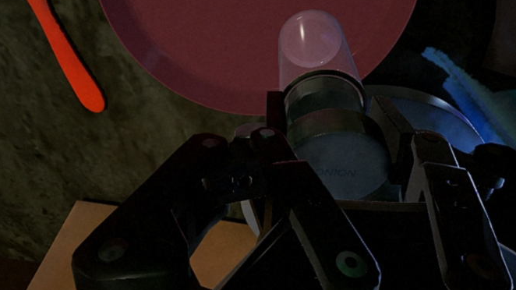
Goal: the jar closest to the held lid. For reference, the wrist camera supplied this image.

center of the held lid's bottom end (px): x=330, y=147
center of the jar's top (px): x=324, y=120
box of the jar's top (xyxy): [285, 87, 364, 150]
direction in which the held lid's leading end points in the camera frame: [0.01, -0.63, 0.78]
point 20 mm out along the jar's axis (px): x=329, y=149
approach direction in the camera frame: [0.04, -0.56, 0.83]
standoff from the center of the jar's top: 23.1 mm
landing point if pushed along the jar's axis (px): x=324, y=113
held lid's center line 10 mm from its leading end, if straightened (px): x=333, y=164
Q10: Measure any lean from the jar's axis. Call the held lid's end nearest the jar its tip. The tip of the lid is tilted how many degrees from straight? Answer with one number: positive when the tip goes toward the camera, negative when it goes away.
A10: +5.4°
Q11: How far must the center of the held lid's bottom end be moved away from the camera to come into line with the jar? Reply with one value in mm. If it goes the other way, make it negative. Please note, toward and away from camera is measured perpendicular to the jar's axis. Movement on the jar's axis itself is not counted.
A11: 3.9
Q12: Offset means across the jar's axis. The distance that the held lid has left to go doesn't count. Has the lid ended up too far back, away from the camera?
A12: No
